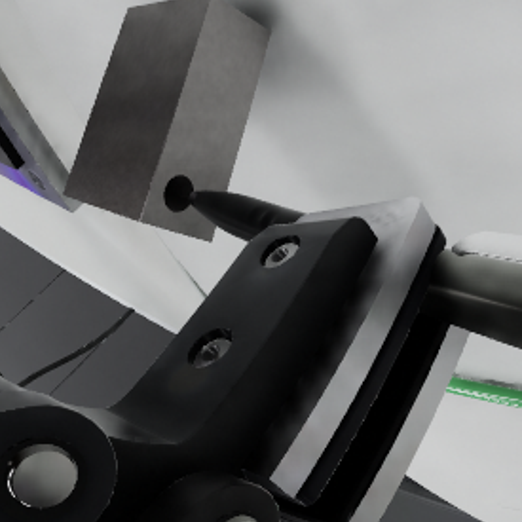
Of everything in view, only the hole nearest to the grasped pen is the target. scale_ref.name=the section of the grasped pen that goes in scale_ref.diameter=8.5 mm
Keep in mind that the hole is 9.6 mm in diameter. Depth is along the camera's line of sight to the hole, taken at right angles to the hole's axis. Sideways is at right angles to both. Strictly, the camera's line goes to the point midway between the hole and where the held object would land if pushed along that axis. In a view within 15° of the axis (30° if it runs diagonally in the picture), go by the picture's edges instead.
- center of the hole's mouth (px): [179, 193]
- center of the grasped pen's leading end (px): [194, 198]
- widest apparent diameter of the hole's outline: 38 px
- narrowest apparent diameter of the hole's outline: 29 px
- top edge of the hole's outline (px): [183, 175]
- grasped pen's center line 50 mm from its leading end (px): [311, 241]
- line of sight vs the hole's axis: 39°
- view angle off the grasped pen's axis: 24°
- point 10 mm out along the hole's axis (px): [205, 199]
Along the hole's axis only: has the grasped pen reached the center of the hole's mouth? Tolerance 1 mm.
no
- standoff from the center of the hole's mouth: 9 mm
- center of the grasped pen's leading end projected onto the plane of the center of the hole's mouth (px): [173, 193]
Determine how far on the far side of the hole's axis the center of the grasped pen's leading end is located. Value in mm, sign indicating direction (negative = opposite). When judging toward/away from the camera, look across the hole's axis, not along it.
-2
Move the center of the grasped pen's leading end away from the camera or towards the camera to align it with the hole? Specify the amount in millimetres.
away, 2 mm
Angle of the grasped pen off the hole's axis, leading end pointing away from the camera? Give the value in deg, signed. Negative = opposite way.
17
